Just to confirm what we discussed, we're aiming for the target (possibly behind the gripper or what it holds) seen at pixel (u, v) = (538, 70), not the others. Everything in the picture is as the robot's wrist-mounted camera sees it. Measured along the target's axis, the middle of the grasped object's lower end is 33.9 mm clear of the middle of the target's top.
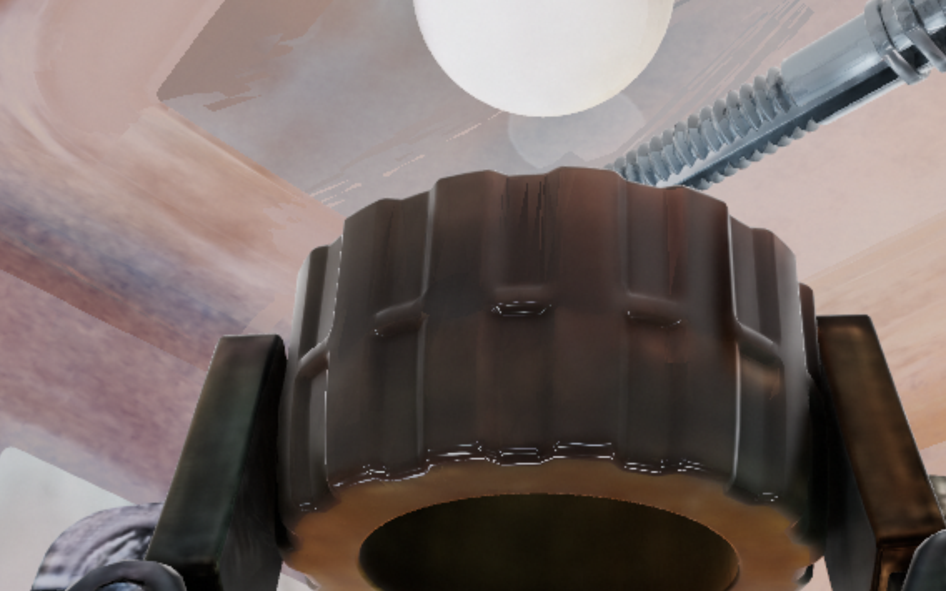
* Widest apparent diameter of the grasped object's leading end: 518 px
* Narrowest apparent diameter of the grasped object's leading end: 271 px
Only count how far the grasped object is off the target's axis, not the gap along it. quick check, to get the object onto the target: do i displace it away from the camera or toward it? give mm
toward the camera, 9 mm
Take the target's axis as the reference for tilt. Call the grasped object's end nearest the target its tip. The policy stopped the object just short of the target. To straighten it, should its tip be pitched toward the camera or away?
Its tip should be pitched away from the camera.
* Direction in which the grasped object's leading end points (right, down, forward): [0.03, -0.83, 0.55]
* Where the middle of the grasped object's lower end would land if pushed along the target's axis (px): (561, 122)
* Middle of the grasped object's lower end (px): (552, 316)
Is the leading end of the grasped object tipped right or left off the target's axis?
Left
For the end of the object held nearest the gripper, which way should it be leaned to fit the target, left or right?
left
